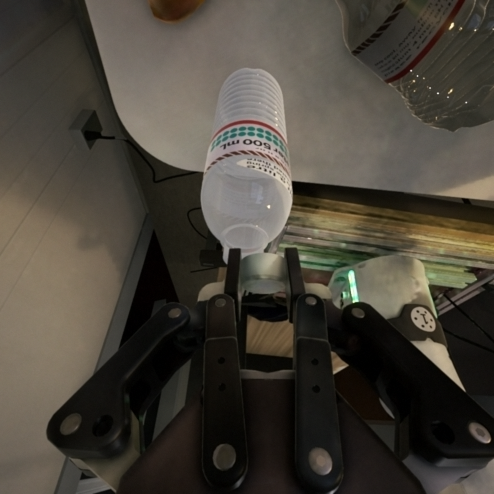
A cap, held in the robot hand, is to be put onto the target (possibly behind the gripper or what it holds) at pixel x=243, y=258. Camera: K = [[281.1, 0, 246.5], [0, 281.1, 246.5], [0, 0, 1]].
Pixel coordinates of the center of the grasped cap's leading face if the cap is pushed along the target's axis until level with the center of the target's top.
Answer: (263, 258)
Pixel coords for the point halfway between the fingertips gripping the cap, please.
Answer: (263, 259)
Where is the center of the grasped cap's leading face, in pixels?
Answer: (263, 263)
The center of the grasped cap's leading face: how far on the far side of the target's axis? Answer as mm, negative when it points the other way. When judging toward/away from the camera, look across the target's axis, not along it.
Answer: -1
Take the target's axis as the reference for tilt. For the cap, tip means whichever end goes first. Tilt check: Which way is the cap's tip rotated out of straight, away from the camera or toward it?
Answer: The tip is rotated 8° toward the camera.
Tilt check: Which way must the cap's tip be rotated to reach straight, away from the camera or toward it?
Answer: The tip must be rotated 8° away from the camera.
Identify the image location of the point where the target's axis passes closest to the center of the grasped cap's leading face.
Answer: (243, 263)
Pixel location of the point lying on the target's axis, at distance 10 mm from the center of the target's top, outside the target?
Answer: (242, 273)
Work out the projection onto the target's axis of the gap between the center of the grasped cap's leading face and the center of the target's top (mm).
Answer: 4
